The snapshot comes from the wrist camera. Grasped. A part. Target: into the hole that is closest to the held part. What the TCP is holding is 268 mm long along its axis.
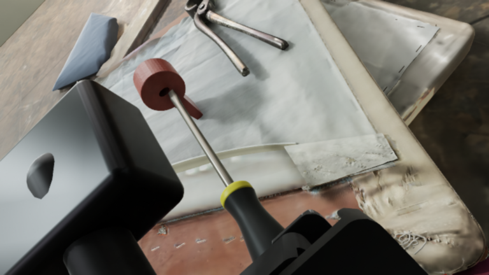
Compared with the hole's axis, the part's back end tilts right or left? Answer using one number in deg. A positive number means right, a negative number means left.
-1
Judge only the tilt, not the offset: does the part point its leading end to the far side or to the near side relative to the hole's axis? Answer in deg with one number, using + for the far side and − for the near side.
1
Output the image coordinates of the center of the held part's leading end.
[170, 91]
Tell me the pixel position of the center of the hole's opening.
[164, 92]
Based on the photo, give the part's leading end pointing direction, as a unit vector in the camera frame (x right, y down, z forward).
[-0.49, -0.60, 0.64]
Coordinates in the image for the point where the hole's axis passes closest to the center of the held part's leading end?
[165, 93]
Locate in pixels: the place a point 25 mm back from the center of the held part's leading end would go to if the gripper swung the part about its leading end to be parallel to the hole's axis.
[178, 103]
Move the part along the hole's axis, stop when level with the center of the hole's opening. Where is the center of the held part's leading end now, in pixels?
[169, 90]
